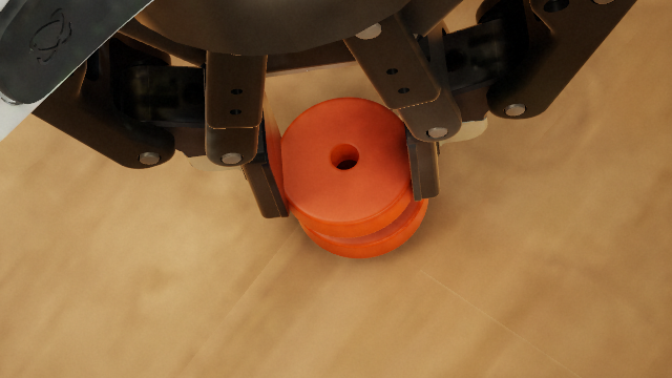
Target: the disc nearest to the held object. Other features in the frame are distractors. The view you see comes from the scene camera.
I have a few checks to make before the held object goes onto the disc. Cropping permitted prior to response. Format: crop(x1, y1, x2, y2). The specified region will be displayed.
crop(160, 0, 450, 290)
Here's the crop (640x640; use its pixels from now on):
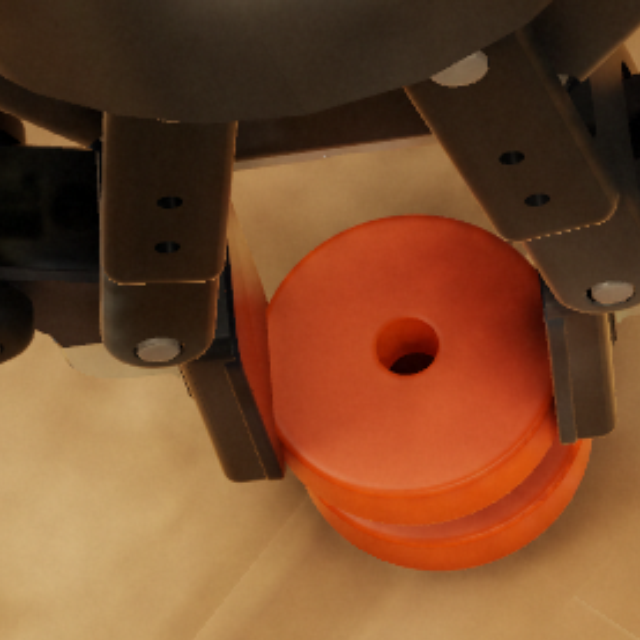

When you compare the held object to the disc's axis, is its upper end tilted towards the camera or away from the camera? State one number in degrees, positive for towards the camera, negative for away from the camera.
-1

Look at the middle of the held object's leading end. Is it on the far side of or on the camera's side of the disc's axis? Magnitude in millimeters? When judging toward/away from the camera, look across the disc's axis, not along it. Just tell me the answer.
Far side, 2 mm

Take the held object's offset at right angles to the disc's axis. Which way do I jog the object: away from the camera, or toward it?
toward

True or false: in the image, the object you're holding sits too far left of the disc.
True

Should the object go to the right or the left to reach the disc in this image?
The right

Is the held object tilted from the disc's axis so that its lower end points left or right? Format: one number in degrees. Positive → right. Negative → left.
-1

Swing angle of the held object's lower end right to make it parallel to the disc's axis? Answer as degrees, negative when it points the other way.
1
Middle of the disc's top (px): (436, 402)
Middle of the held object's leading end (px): (416, 386)
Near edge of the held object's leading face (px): (455, 522)
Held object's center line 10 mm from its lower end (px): (407, 351)
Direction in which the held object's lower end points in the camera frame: [0.11, 0.40, 0.91]
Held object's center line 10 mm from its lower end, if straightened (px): (407, 353)
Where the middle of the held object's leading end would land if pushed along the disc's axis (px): (419, 394)
